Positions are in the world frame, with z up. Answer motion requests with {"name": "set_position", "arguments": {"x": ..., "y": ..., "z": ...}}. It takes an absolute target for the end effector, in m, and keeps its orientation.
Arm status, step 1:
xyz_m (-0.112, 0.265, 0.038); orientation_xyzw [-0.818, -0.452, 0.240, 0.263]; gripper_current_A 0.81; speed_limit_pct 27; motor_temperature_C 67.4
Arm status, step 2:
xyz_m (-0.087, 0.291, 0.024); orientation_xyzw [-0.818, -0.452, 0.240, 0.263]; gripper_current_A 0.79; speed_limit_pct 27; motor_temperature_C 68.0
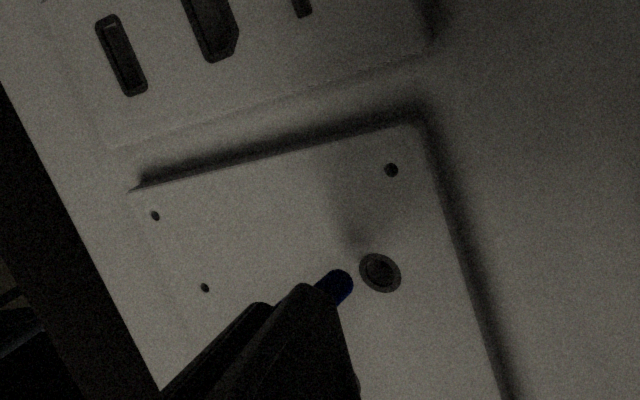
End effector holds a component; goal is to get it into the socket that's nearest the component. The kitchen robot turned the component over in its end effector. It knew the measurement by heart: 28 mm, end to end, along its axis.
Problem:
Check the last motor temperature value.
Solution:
68.0 C

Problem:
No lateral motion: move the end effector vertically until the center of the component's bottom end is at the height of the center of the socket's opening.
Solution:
{"name": "set_position", "arguments": {"x": -0.087, "y": 0.291, "z": 0.015}}

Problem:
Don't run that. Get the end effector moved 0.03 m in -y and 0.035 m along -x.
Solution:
{"name": "set_position", "arguments": {"x": -0.122, "y": 0.261, "z": 0.024}}

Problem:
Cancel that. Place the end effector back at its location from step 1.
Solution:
{"name": "set_position", "arguments": {"x": -0.112, "y": 0.265, "z": 0.038}}
